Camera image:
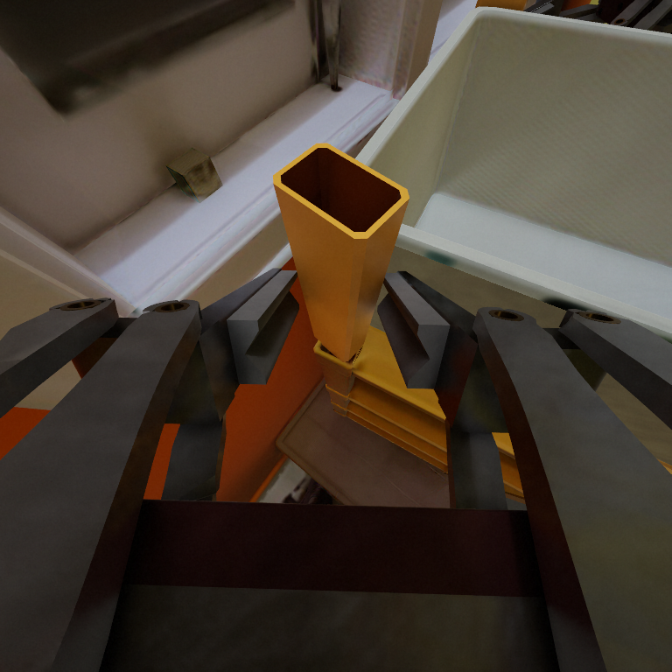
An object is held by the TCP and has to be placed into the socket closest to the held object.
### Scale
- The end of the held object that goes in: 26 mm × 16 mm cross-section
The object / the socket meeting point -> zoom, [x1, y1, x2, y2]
[270, 270, 400, 400]
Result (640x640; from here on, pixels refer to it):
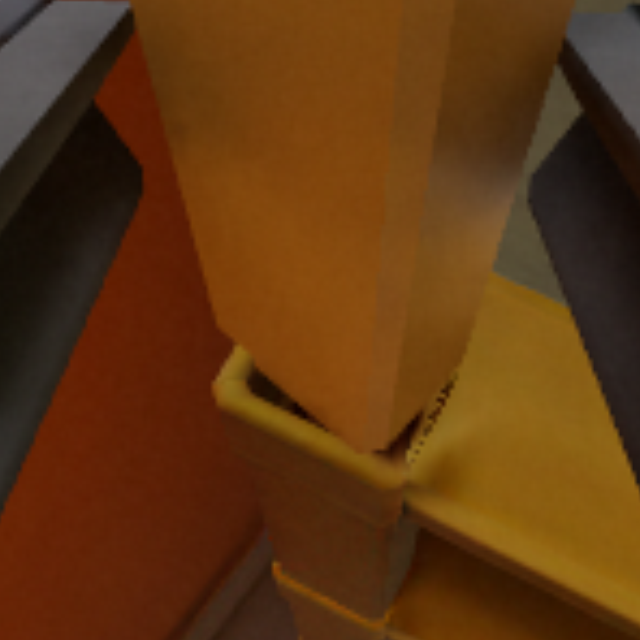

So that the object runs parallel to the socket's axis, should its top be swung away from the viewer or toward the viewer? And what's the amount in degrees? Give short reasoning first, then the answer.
If it were straight, the object would be seen about 20° from end-on
It's seen about 18° from end-on
Its top leans 20 - 18 = 2° toward the viewer, so its bottom points away from the viewer
=> Away, 2°

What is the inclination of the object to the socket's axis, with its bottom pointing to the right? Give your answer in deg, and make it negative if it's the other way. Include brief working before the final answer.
Bottom at (337, 374)
50 mm back along its center line: (338, 253)
If it were straight, that would be at (334, 238)
The difference has a component of 4.0 px to the right
At about 7.9 px/mm, that's 4.0 / 7.9 = 0.5 mm
Its top leans asin(0.5 / 50) = 1° that way, so its bottom points to the left
=> -1

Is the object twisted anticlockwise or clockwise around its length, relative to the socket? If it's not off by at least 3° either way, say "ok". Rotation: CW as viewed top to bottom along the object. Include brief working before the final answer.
Across its bottom, its midline runs from (279, 326) to (397, 424)
Matched to the socket, that would run from (269, 340) to (408, 410)
So it's rolled about 13° clockwise
=> Clockwise

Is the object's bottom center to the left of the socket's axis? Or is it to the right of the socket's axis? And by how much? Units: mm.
Right, 0.5 mm

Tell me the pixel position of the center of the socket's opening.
(335, 381)

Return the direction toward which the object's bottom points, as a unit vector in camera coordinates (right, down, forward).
[0.01, 0.35, 0.94]

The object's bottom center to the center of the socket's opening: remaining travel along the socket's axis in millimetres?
4.0 mm

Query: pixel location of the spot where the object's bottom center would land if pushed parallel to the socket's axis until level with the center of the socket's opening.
(338, 383)

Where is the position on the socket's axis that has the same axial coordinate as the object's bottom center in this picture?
(334, 372)
